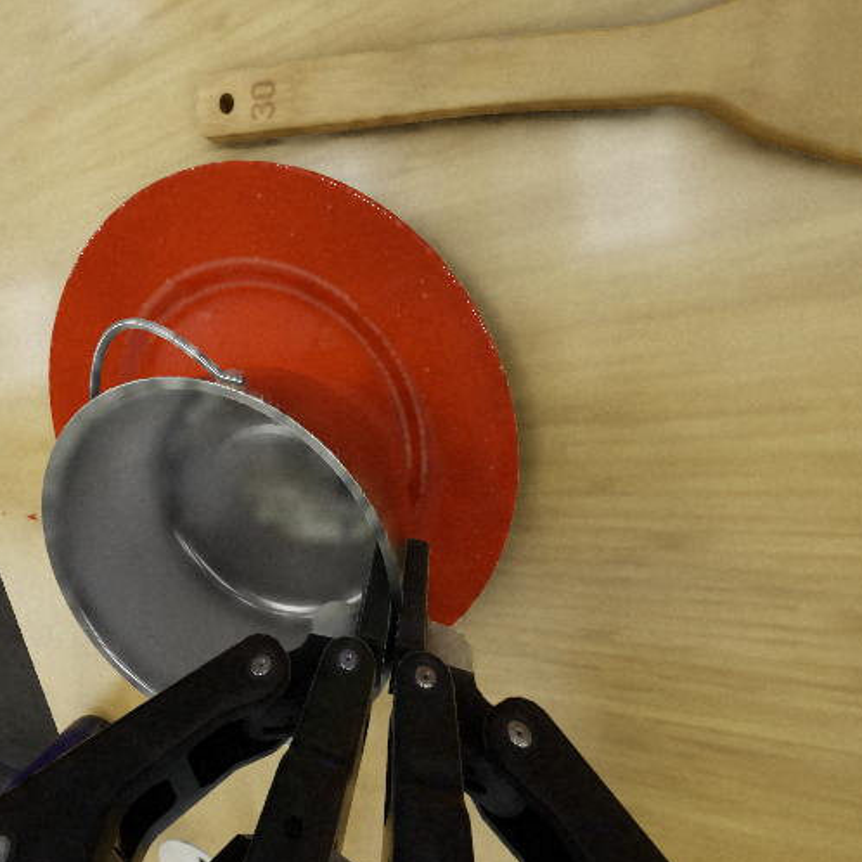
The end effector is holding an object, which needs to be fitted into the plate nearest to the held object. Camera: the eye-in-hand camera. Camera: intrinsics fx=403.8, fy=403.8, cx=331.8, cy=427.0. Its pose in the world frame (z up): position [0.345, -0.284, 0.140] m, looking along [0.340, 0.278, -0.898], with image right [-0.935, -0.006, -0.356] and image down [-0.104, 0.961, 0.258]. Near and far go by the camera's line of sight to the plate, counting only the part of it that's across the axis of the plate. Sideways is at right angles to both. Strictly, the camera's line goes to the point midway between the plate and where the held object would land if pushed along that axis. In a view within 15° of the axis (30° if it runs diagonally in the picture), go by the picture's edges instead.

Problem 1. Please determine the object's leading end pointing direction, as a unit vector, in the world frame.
[0.06, 0.00, -1.00]

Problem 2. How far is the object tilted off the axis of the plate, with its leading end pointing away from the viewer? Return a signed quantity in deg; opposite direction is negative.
3
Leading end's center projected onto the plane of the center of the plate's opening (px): (300, 479)
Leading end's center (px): (277, 499)
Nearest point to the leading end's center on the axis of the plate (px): (205, 472)
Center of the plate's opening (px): (234, 456)

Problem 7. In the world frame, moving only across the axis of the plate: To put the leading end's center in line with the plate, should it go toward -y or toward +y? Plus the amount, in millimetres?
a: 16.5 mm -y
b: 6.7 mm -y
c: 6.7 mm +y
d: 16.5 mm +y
b
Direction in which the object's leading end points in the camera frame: [0.29, -0.26, 0.92]

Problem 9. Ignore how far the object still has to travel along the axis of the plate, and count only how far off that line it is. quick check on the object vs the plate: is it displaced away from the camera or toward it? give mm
toward the camera, 24.2 mm

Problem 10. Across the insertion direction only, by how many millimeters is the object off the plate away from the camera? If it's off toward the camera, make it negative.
-24.2 mm

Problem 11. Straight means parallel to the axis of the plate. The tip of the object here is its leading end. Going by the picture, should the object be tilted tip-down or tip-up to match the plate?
tip-down

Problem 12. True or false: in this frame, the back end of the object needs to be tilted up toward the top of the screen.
True
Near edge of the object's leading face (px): (378, 434)

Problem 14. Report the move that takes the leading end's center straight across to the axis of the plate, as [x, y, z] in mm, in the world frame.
[35.9, -6.7, 0.0]
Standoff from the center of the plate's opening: 22.7 mm
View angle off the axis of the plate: 40°
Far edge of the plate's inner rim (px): (109, 550)
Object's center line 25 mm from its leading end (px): (248, 529)
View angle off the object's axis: 36°
